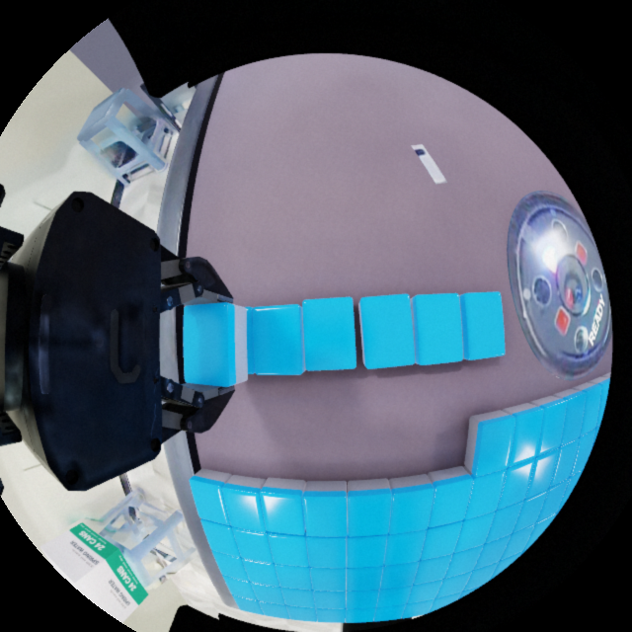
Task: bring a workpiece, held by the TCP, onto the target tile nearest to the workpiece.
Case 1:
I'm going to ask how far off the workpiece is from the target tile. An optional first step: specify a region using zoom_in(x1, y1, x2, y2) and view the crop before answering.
zoom_in(180, 290, 310, 420)
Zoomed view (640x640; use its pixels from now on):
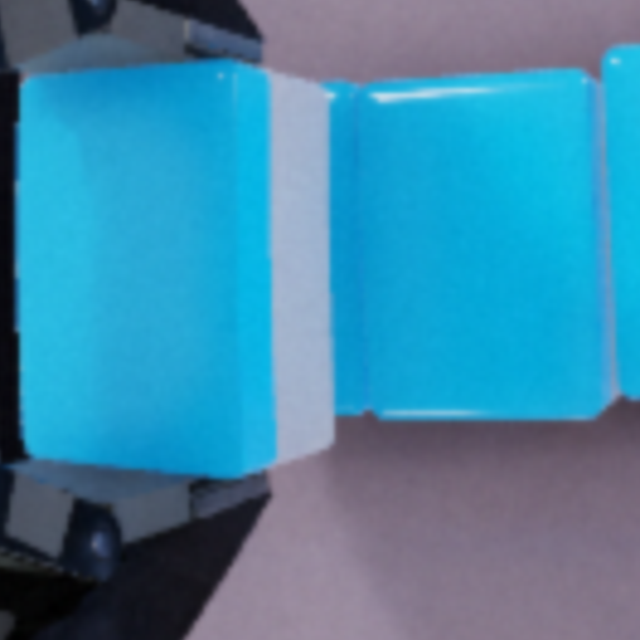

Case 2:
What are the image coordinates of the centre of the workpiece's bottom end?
(224, 266)

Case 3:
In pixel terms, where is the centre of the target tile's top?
(249, 250)

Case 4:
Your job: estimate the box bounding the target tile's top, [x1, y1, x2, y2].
[149, 79, 363, 417]

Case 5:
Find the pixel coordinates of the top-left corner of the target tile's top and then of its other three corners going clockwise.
(149, 92), (353, 79), (363, 417), (158, 410)

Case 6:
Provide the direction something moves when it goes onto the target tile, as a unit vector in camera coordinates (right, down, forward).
[0.12, 0.08, 0.99]

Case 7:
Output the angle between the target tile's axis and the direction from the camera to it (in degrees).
26°

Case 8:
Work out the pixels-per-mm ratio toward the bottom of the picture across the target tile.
6.5

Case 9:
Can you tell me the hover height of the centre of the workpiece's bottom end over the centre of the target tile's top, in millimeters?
13 mm

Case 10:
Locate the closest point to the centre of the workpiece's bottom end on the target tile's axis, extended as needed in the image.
(211, 252)

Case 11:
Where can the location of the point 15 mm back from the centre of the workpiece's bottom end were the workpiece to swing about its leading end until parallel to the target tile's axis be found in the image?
(174, 269)

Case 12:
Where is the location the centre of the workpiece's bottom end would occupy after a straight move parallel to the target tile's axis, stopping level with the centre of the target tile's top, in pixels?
(261, 264)

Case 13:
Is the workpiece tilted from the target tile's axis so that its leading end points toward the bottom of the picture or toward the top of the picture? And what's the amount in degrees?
down, 1°

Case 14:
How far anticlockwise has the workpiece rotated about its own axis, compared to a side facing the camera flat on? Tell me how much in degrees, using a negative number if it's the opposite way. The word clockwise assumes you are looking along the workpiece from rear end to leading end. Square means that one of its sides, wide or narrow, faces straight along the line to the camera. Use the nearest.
-1

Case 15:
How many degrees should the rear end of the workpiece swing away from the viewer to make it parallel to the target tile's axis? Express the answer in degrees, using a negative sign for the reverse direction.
-4

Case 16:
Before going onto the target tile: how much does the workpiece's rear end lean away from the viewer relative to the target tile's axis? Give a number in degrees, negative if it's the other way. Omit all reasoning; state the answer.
+4

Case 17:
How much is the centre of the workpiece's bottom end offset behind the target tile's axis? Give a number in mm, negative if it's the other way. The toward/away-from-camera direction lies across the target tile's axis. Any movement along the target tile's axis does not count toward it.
-2

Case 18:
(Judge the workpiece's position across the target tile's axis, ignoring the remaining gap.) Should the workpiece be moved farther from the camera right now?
Yes
